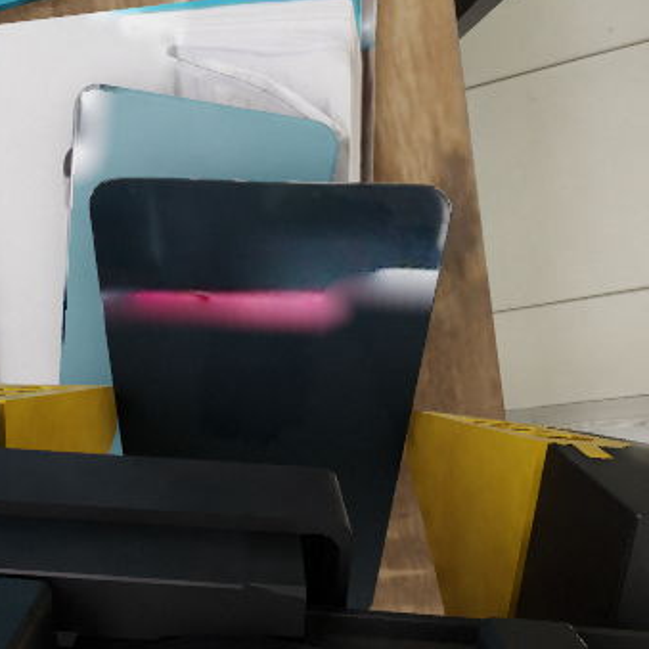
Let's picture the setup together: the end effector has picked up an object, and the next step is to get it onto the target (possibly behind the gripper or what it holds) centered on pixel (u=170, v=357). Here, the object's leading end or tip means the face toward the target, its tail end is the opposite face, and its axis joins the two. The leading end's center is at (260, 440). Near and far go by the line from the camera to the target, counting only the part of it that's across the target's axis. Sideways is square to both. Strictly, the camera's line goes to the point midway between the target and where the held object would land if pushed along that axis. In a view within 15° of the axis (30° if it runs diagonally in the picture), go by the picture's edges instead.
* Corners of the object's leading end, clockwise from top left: (86, 174), (455, 183), (369, 609), (144, 593)
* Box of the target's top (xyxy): [48, 77, 345, 575]
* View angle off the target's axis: 31 deg
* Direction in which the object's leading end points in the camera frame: [0.06, -0.41, 0.91]
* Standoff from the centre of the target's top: 15.8 mm
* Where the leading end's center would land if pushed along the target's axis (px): (266, 411)
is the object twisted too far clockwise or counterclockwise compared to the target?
counterclockwise
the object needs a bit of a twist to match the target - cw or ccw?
cw
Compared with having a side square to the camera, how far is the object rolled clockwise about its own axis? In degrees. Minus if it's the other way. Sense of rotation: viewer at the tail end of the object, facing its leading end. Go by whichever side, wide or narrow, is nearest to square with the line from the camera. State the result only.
-1
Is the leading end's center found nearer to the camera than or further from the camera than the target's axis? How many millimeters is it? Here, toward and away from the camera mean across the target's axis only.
2.2 mm further
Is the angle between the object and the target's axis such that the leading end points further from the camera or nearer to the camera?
Nearer
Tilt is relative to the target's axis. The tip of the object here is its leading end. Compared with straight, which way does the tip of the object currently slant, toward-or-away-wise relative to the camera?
Toward the camera
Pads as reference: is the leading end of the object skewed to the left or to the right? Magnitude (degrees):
Unclear from this view: probably between 22 deg left and 28 deg right. A closer look or another angle would help.
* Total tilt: 11 deg
